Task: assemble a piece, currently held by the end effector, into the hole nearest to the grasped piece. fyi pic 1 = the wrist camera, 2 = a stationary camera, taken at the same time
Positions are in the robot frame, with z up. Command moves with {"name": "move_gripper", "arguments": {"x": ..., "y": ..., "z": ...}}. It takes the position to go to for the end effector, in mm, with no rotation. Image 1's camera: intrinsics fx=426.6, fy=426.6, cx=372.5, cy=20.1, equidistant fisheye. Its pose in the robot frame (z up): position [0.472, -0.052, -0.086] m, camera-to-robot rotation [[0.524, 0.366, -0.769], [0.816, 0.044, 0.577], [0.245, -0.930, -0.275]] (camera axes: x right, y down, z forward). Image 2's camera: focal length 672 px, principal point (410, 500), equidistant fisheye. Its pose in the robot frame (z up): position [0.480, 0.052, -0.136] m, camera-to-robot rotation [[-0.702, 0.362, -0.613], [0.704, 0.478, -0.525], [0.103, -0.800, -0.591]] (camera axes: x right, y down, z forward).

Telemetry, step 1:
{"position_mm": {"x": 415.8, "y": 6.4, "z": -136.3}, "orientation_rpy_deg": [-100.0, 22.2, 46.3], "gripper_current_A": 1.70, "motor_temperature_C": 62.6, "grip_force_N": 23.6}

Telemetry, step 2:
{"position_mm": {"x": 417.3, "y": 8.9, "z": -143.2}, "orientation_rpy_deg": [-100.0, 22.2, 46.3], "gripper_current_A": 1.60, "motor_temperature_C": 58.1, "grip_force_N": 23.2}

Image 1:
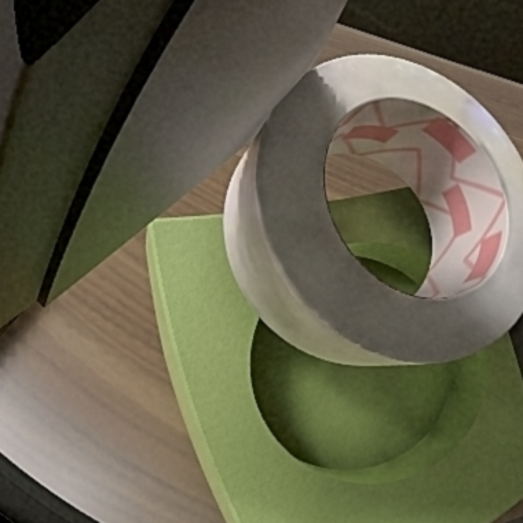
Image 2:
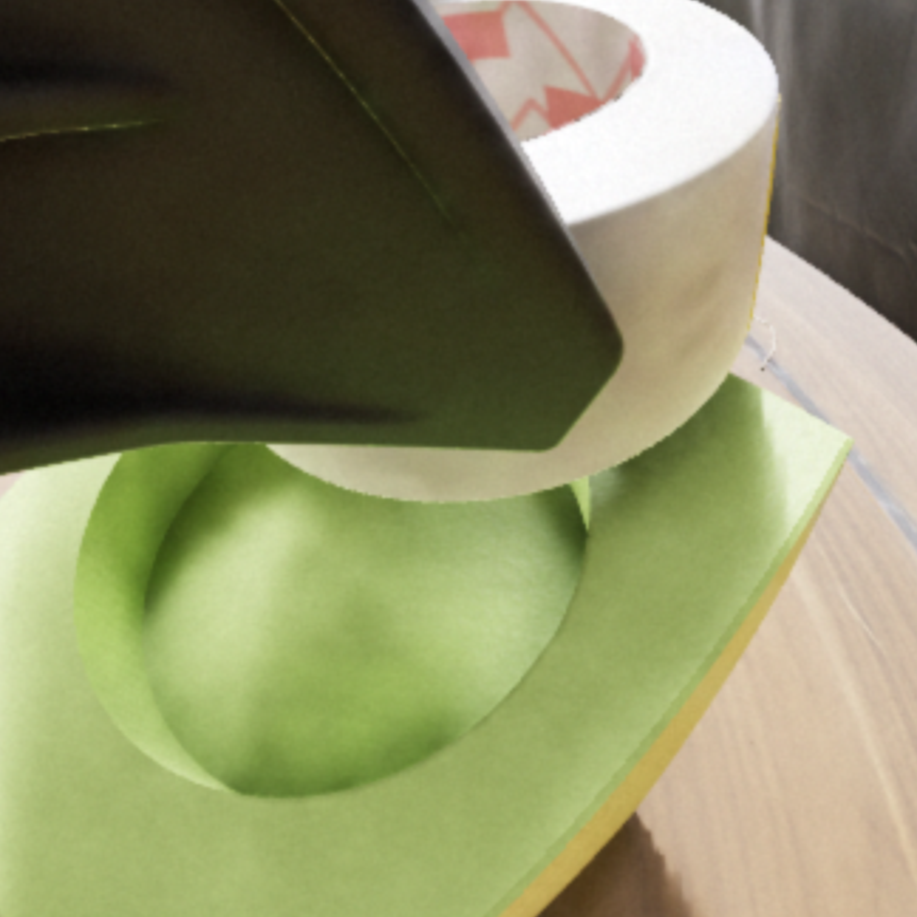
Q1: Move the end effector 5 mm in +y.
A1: {"name": "move_gripper", "arguments": {"x": 417.3, "y": 13.9, "z": -143.2}}
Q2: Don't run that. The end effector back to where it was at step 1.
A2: {"name": "move_gripper", "arguments": {"x": 415.8, "y": 6.4, "z": -136.3}}
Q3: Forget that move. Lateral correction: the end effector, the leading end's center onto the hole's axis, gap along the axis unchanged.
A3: {"name": "move_gripper", "arguments": {"x": 447.7, "y": 7.7, "z": -160.0}}
